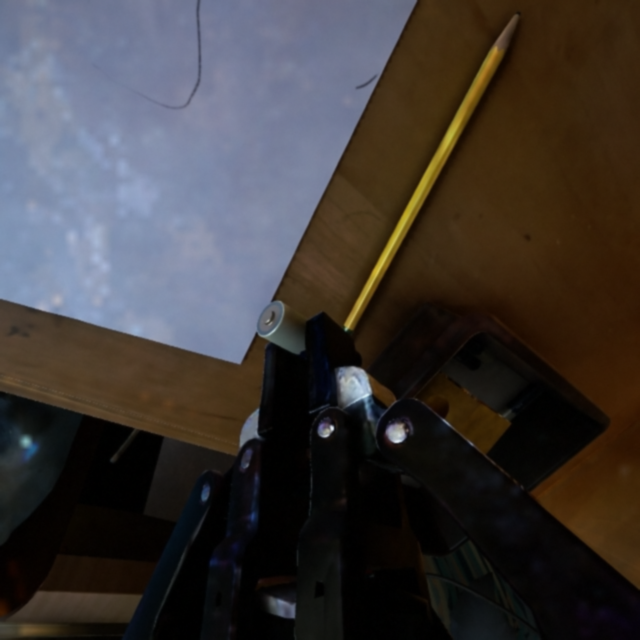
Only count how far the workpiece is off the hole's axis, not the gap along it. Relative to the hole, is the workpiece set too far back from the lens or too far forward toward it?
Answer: Too far back from the lens, 6.4 mm.

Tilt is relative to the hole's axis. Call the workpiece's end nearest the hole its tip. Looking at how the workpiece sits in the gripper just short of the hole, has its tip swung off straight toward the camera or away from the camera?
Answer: Its tip has swung 14° away from the camera.
